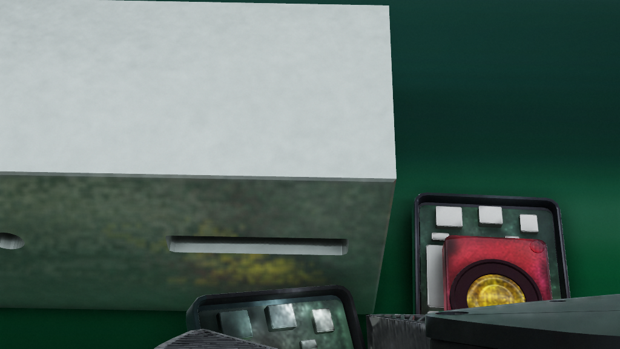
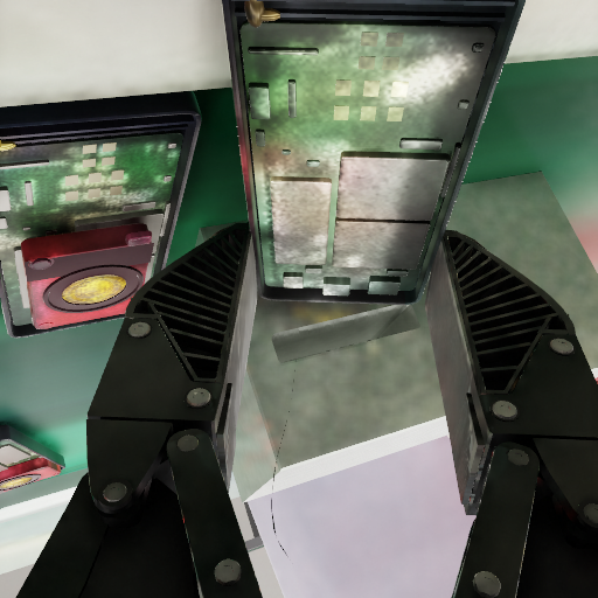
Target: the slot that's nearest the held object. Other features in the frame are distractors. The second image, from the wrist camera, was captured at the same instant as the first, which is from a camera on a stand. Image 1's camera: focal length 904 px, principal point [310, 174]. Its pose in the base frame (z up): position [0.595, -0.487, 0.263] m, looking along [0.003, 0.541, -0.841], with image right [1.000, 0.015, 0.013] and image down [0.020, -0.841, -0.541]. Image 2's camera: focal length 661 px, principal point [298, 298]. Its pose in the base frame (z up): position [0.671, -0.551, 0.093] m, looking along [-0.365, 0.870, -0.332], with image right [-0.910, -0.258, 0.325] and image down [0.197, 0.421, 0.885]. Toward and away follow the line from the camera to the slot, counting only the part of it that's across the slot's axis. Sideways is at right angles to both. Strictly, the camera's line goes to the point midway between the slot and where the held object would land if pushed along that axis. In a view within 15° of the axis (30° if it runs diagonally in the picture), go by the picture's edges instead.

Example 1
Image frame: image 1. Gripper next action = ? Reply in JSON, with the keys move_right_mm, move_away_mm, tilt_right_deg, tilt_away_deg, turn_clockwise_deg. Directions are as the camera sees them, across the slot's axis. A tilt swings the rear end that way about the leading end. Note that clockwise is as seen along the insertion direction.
{"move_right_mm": -3.7, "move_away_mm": -9.8, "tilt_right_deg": -15, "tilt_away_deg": -6, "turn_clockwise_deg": -22}
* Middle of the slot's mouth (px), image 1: [257, 245]
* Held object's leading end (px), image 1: [268, 294]
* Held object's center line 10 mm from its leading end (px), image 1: [275, 327]
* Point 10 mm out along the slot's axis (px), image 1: [255, 277]
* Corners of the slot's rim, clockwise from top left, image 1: [164, 235], [349, 238], [347, 255], [169, 252]
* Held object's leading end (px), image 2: [338, 291]
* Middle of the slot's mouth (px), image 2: [348, 330]
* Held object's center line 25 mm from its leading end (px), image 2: [342, 249]
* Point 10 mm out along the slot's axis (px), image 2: [358, 318]
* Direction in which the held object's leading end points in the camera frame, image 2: [0.01, 0.46, 0.89]
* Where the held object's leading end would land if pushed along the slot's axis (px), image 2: [328, 305]
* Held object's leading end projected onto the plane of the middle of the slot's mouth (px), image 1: [269, 261]
